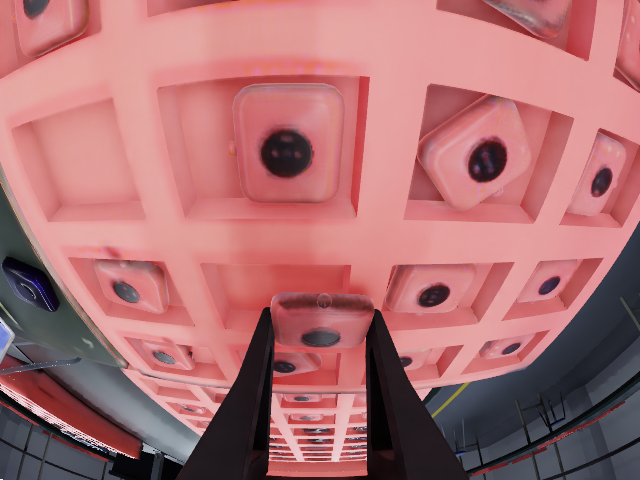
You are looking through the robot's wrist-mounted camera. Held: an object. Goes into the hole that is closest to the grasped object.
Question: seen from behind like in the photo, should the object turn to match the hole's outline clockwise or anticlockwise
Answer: anticlockwise

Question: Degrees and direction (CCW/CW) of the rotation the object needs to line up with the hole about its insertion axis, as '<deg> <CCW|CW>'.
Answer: 3 CCW

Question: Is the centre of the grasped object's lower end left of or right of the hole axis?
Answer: Right

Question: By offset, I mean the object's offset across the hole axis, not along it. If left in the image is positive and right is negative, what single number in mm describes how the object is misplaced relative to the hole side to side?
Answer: -18.8 mm

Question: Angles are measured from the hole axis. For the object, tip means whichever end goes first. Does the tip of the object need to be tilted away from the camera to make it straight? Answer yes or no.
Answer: yes

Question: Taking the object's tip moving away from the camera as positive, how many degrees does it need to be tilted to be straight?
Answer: 5°
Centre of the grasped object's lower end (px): [321, 314]
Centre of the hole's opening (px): [278, 302]
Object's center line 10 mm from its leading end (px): [321, 335]
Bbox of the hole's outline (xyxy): [199, 262, 353, 331]
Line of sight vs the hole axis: 52°
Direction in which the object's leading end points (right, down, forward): [0.00, -0.70, 0.72]
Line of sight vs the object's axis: 58°
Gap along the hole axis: 0.67 cm
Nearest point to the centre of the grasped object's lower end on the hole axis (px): [277, 314]
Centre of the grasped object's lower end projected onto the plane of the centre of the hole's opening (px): [320, 302]
